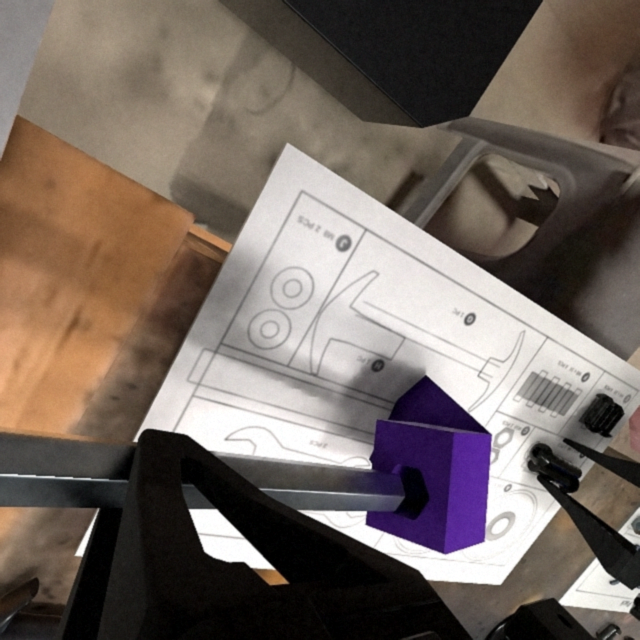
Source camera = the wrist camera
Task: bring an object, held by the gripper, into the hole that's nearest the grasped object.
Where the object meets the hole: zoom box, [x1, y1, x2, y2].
[260, 380, 430, 550]
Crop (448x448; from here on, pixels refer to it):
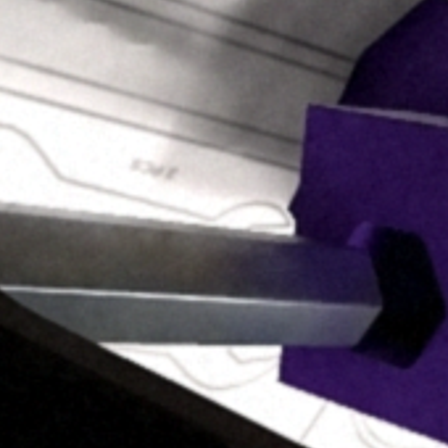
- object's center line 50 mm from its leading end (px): (145,279)

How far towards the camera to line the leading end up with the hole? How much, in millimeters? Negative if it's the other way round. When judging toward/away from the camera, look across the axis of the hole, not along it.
+6.7

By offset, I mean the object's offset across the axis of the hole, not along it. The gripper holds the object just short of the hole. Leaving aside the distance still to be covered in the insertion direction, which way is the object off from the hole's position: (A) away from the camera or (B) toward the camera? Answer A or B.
A
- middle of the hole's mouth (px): (384,293)

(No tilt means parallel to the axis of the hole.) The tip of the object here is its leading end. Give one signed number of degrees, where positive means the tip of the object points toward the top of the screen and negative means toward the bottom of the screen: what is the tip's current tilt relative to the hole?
-5
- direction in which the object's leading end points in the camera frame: [0.67, 0.29, 0.68]
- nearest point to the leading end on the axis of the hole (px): (373,295)
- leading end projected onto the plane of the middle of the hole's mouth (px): (351,290)
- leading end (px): (340,292)
